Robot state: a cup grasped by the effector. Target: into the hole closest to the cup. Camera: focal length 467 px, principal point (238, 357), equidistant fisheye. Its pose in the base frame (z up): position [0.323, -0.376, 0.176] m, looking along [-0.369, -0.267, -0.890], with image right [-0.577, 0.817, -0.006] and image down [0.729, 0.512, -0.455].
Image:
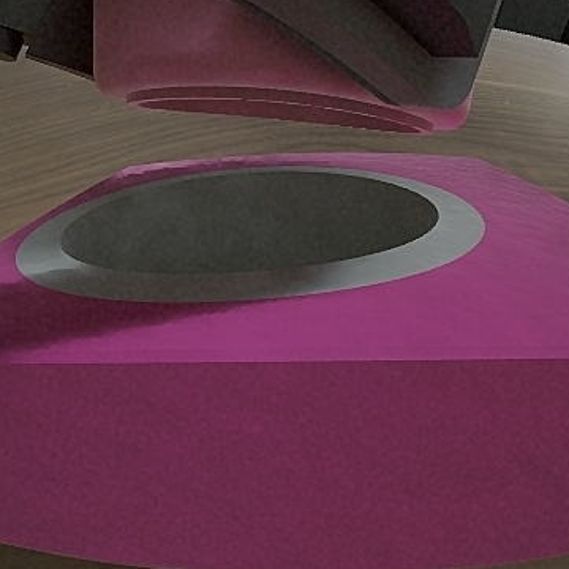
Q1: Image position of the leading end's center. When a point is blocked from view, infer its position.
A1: (279, 113)
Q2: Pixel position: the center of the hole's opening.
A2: (247, 203)
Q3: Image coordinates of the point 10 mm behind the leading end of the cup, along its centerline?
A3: (284, 54)
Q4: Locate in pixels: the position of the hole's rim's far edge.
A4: (250, 172)
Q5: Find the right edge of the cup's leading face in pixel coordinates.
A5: (434, 137)
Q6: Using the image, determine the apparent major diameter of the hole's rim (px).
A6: 381 px
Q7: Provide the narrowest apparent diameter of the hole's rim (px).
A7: 99 px
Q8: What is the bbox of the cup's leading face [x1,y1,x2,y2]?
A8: [112, 96, 444, 137]
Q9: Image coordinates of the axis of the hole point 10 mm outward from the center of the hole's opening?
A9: (242, 145)
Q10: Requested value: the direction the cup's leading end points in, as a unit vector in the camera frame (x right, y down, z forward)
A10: [-0.07, 0.89, 0.45]
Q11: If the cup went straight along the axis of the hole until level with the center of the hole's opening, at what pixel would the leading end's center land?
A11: (284, 201)
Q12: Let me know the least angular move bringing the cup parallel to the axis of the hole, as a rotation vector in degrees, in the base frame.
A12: [3, 8, 5]
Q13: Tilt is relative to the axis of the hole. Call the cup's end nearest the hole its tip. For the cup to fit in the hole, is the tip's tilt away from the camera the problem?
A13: No
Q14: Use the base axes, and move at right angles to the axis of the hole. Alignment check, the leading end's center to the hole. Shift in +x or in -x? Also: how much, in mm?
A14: +x, 3.7 mm
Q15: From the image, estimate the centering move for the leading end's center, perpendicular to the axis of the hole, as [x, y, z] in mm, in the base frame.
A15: [3.7, -5.0, -0.5]
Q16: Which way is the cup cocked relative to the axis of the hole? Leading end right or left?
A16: left
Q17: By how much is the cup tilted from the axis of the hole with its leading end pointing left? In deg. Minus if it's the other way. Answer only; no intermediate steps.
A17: 9
